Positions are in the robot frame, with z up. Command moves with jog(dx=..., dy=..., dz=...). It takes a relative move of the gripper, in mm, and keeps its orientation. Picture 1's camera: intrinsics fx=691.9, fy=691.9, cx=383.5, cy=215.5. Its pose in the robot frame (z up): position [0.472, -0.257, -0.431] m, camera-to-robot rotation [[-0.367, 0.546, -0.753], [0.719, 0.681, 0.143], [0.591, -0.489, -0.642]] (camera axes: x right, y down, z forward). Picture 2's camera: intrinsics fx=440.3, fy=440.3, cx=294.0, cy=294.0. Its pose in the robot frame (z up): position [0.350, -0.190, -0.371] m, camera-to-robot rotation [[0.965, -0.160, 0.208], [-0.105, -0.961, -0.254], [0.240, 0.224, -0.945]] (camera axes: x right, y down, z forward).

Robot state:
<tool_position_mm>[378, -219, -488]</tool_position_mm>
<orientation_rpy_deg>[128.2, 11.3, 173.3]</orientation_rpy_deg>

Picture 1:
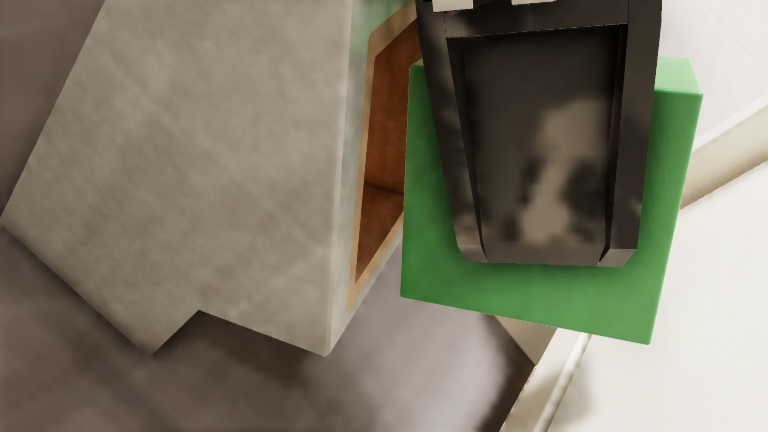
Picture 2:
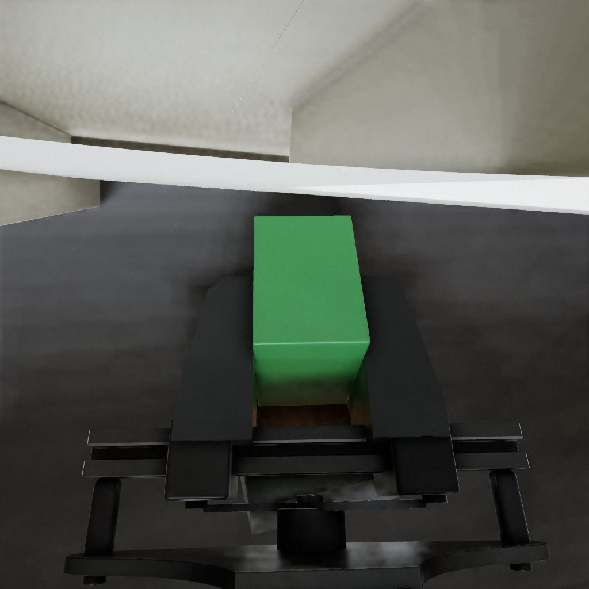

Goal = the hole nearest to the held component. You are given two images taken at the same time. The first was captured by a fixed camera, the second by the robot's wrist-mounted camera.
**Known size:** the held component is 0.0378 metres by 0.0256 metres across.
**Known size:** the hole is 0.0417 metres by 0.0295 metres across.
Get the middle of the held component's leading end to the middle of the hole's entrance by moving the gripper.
jog(dx=-1, dy=-6, dz=-1)
